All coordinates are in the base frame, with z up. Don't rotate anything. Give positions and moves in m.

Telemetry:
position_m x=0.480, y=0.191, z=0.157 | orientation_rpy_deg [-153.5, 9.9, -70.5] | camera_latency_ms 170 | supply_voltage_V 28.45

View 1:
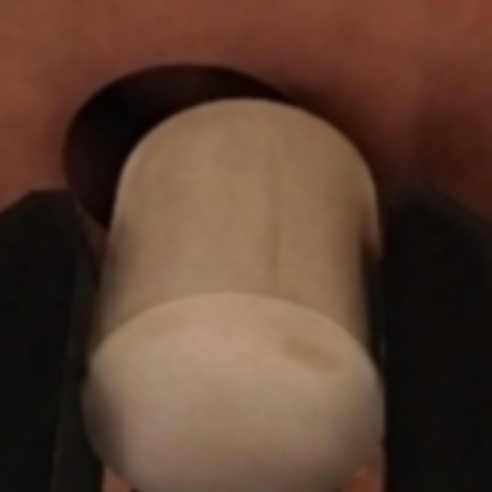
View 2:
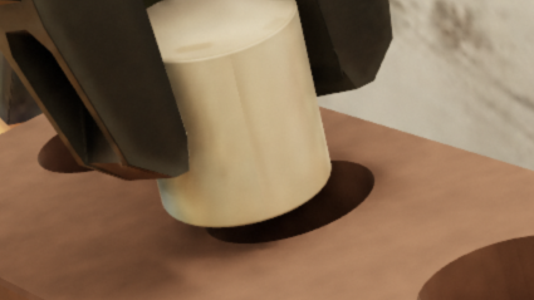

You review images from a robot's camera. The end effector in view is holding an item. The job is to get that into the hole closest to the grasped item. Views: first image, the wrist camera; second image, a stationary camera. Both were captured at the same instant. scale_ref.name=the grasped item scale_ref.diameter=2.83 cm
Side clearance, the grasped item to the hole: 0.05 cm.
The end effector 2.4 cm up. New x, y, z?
x=0.480, y=0.191, z=0.181
